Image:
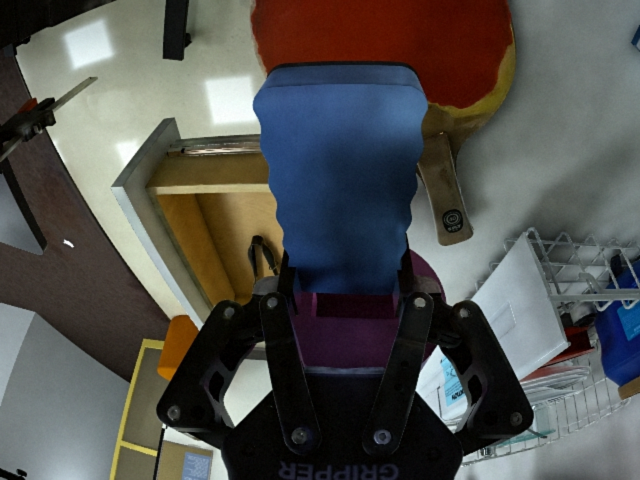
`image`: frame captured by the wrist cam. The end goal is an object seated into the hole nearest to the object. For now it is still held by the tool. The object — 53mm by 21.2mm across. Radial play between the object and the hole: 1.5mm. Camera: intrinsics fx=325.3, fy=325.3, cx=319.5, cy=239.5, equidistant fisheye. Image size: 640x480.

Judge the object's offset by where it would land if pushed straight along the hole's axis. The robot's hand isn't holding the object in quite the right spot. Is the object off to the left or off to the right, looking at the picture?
It's off to the left.
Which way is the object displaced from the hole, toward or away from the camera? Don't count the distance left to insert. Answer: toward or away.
away
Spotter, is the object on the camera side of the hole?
No
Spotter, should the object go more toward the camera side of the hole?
Yes
